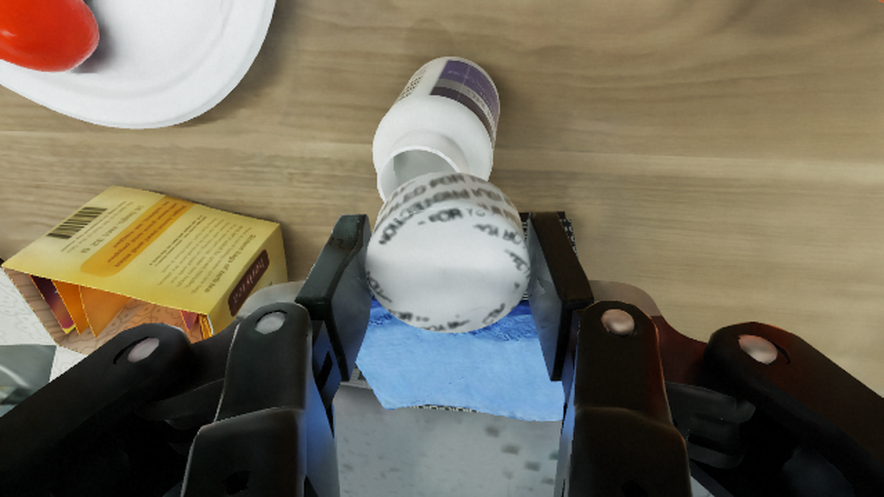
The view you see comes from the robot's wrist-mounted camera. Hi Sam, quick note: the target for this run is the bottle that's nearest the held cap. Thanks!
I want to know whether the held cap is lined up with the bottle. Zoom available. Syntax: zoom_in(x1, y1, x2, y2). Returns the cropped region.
zoom_in(320, 20, 600, 300)
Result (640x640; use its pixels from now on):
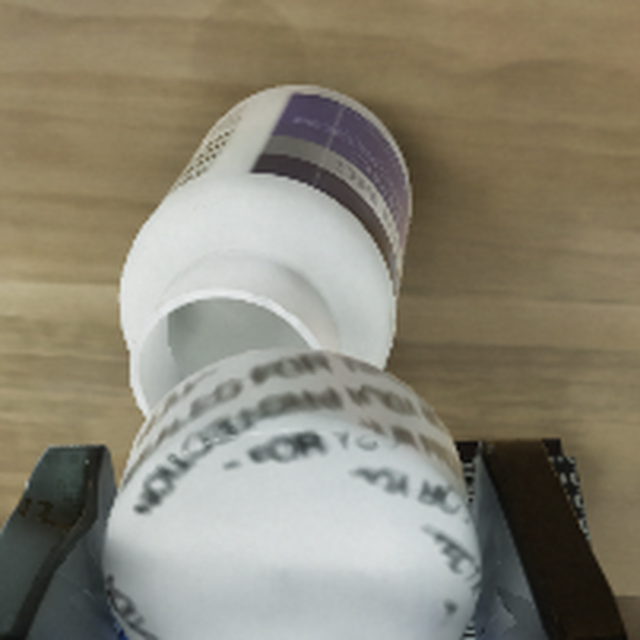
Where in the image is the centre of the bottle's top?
[229, 384]
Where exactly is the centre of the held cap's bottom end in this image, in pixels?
[296, 492]
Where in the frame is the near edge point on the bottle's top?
[256, 294]
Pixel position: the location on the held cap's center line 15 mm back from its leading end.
[295, 576]
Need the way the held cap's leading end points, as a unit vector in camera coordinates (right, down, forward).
[0.02, -0.60, 0.80]
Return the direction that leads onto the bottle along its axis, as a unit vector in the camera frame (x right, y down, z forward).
[0.16, -0.61, 0.78]
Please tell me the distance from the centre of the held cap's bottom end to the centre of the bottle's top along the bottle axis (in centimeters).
3.54 cm
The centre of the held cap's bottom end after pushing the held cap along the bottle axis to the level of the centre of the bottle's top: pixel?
[332, 347]
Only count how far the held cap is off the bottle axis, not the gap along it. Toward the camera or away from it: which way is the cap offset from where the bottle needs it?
Toward
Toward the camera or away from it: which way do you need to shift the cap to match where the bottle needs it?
Away
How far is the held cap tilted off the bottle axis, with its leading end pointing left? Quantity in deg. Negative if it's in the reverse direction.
7.2
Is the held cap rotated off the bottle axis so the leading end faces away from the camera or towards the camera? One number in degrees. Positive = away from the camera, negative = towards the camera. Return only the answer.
3.2
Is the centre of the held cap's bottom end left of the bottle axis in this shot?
no
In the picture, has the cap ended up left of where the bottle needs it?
No
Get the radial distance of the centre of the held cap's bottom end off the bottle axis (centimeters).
1.70 cm
